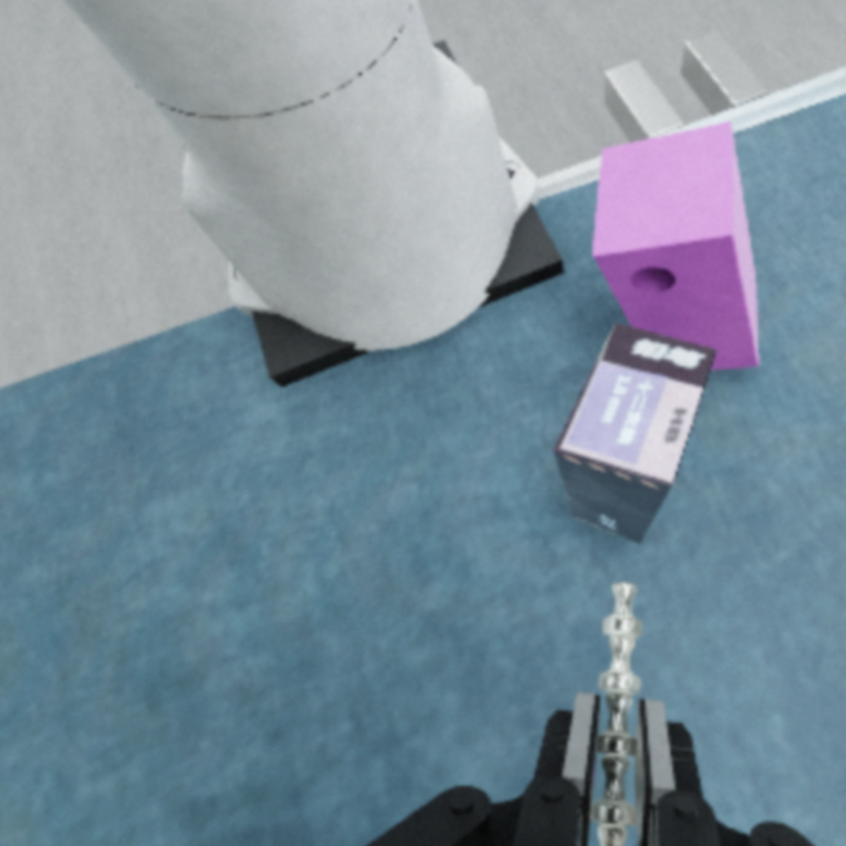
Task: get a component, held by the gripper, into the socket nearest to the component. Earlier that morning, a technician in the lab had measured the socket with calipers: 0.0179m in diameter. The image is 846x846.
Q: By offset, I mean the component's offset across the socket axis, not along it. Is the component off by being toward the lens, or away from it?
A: Toward the lens, 5 mm.
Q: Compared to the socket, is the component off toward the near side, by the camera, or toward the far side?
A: Toward the near side, 5 mm.
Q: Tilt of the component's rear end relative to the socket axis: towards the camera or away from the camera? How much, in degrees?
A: Towards, 9 degrees
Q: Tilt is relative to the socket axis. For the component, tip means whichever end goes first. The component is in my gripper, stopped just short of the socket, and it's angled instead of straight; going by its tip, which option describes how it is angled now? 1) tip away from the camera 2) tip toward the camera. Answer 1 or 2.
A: 1
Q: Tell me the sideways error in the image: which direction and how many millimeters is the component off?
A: Left, 5 mm
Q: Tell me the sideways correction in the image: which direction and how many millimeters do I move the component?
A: Right, 5 mm
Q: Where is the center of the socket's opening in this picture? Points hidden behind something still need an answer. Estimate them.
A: [652, 280]
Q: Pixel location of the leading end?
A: [624, 583]
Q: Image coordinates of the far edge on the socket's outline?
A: [652, 292]
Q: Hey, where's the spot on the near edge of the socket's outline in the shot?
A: [653, 267]
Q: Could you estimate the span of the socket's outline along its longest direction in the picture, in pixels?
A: 45 px
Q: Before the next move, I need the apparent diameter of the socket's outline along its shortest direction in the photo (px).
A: 25 px
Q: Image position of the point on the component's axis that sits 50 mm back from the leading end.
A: [615, 765]
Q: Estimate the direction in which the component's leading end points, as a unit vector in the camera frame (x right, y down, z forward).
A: [0.09, -0.85, 0.52]
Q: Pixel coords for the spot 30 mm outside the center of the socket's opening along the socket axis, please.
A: [650, 346]
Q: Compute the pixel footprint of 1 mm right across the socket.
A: 2.5
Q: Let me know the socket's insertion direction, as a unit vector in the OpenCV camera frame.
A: [0.08, -0.92, 0.38]
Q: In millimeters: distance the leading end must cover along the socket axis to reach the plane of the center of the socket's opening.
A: 118 mm
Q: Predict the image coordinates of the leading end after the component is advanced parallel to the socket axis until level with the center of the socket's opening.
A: [640, 272]
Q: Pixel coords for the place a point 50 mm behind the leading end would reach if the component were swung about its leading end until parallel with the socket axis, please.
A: [615, 763]
